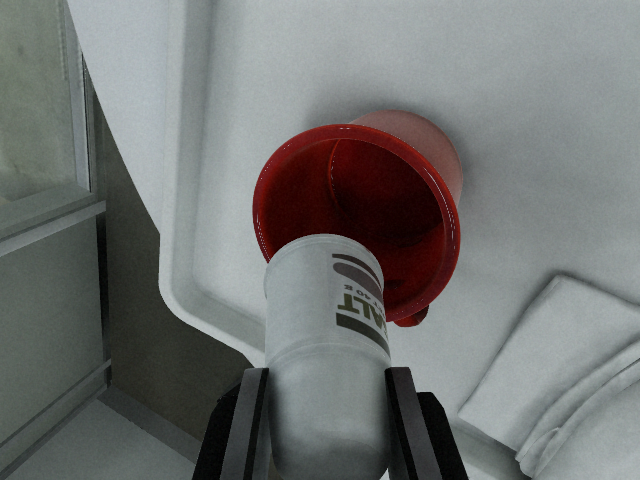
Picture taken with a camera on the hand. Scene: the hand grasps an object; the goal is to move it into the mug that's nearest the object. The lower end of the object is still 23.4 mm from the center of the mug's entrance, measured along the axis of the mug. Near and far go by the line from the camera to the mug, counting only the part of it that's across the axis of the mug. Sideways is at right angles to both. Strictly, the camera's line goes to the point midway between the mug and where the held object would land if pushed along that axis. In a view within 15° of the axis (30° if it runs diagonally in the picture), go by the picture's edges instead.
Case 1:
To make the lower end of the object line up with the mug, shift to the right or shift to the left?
left

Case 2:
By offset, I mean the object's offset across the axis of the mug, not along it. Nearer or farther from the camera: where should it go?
nearer

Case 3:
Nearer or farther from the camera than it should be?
farther

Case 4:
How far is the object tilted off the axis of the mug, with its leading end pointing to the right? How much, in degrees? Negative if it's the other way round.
-21.9

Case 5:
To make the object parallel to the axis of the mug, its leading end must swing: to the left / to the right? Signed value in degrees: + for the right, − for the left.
21.9

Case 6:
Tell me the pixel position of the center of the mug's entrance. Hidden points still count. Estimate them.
(343, 235)

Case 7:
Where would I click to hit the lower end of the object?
(323, 284)

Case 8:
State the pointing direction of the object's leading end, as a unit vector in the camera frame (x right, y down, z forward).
[-0.01, -0.52, 0.86]

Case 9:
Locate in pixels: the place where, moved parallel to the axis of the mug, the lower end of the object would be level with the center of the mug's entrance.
(344, 256)

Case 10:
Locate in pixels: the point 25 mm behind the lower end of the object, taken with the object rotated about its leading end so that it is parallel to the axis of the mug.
(294, 323)
